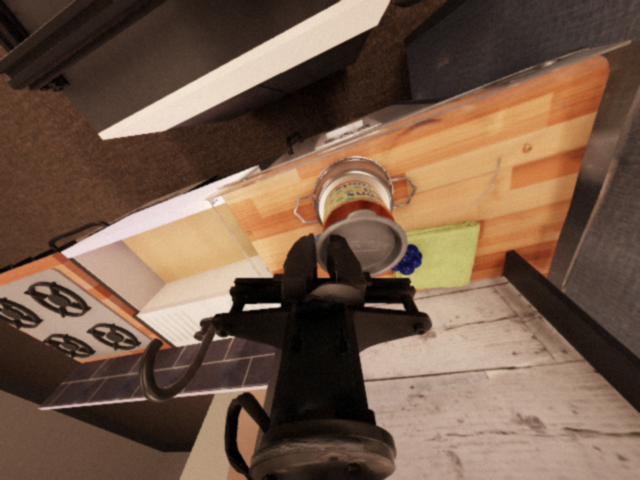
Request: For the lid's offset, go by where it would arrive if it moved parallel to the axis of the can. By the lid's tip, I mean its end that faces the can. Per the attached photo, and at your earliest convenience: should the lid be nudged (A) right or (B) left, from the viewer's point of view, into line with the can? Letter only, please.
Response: A
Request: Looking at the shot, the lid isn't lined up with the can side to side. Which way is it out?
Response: Left
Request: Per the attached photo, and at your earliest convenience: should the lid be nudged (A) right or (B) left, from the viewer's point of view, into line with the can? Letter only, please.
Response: A
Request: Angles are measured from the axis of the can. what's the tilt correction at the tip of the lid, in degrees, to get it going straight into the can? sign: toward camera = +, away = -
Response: -11°
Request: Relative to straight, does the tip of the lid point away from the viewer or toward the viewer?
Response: toward
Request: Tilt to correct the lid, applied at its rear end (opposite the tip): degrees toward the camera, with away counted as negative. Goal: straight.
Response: 11°
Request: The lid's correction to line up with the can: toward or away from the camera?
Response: Away
